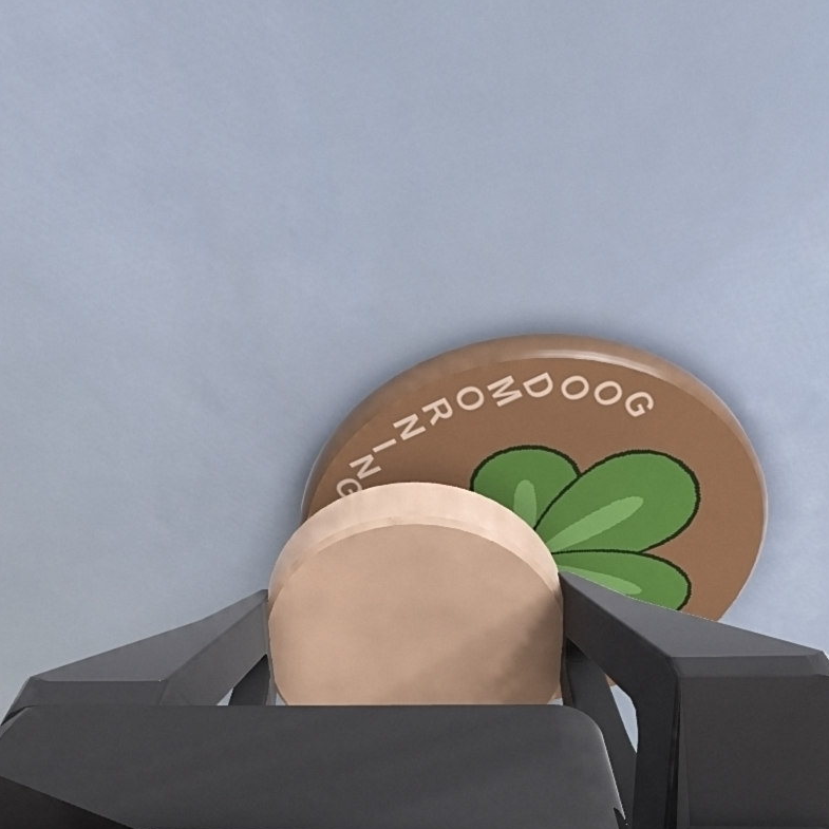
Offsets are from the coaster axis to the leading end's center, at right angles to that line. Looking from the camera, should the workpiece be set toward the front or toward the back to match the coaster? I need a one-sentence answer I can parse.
It should be set toward the back.

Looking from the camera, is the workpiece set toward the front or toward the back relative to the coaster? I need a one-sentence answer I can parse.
It is set toward the front.

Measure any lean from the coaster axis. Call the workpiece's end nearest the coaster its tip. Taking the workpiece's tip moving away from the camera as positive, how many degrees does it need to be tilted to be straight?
-8.0°

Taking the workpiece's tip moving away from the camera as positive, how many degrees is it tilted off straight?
8.0°

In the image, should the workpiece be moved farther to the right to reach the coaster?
Yes

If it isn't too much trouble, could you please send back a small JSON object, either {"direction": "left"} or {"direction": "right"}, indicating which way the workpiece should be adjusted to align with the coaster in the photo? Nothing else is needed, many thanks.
{"direction": "right"}

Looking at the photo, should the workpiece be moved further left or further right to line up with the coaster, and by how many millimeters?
Further right, 24.2 mm
